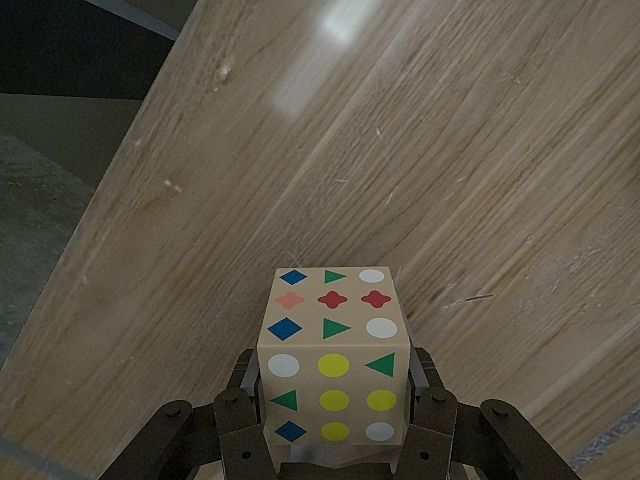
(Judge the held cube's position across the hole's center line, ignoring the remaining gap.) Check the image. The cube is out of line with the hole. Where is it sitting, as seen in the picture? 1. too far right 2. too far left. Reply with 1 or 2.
2

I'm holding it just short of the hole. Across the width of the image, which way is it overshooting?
To the left.

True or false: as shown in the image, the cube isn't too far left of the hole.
False

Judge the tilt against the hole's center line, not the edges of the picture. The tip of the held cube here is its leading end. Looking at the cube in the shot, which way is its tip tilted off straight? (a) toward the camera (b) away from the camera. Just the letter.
b

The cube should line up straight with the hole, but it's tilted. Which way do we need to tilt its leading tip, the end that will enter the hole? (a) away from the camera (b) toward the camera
b

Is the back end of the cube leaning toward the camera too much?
Yes

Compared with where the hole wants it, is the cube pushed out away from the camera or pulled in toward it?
Pulled in

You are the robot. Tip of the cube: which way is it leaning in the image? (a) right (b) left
b

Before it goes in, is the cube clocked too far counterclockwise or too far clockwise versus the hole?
clockwise

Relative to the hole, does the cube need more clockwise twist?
No.
